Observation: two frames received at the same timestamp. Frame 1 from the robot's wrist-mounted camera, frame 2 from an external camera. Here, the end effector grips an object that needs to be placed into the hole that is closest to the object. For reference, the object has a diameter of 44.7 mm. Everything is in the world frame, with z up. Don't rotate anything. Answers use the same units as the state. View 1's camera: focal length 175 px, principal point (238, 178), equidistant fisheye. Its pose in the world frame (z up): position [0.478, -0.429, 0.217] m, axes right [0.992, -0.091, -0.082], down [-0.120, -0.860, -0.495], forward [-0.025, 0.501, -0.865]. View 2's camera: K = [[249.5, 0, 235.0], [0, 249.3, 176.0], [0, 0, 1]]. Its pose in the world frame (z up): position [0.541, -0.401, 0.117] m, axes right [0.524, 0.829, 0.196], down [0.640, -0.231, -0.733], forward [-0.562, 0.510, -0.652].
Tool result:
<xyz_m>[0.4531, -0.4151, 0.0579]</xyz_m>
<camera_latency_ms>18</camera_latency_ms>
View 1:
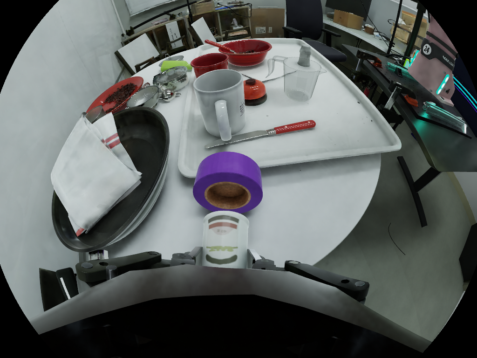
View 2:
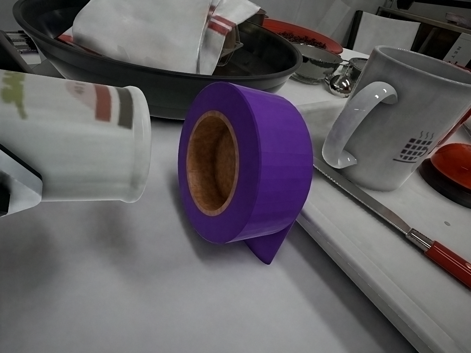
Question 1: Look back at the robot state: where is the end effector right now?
[0.4531, -0.4151, 0.0579]
